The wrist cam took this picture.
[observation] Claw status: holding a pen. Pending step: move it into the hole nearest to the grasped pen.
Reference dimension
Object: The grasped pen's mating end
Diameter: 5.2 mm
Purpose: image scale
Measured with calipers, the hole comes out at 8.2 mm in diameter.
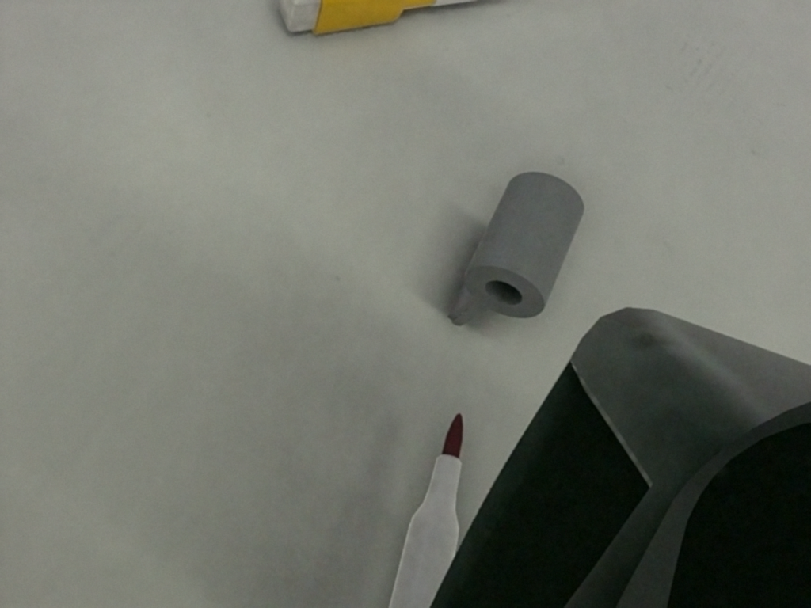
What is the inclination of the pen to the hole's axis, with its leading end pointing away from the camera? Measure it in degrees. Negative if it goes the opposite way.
0
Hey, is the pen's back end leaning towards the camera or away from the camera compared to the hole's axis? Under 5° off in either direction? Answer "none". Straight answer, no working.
none
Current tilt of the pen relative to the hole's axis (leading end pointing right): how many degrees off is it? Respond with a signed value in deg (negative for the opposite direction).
-11
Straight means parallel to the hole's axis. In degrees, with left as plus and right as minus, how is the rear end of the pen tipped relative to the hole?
-11°
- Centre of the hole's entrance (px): (503, 292)
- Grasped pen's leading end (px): (459, 413)
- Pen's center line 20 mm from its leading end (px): (436, 516)
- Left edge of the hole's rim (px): (485, 284)
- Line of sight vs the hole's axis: 59°
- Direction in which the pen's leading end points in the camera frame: [0.24, -0.85, 0.46]
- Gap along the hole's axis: 0.0285 m
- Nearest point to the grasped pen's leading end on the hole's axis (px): (451, 410)
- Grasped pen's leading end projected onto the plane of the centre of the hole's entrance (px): (511, 295)
